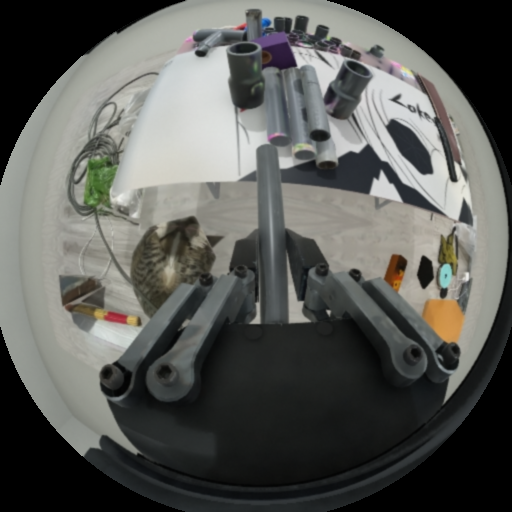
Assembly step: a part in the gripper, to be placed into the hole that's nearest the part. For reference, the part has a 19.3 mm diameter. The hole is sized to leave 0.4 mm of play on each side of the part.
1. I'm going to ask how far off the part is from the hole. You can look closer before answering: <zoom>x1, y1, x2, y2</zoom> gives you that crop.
<zoom>160, 20, 400, 260</zoom>
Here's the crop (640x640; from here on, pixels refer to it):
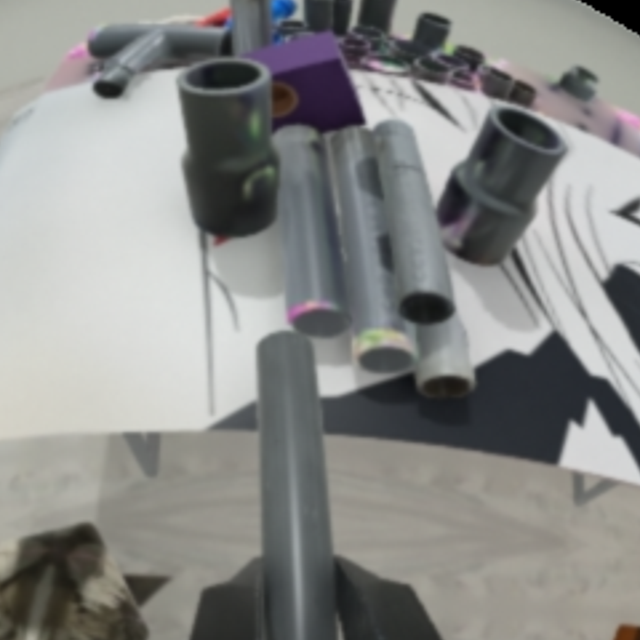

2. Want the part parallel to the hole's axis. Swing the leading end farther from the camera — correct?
No

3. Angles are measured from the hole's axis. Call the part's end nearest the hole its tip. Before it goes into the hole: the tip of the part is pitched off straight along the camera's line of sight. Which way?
Away from the lens

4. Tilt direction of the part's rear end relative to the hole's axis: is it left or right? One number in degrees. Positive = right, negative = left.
2

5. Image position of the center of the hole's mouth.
(272, 99)

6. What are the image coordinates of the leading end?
(284, 349)

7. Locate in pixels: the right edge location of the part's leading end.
(314, 348)

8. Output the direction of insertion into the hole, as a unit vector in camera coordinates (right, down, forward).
[-0.01, -1.00, -0.06]

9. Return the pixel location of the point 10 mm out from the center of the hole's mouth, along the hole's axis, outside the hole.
(272, 109)

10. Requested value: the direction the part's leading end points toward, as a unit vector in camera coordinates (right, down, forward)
[-0.02, -0.98, 0.19]

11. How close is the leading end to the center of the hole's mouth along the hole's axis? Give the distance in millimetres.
Hard to tell from this far: roughly 151 to 180 mm. A closer look would help.

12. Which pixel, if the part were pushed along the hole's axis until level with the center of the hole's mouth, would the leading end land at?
(272, 101)

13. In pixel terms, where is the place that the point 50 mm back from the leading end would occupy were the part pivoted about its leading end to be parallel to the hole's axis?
(288, 491)
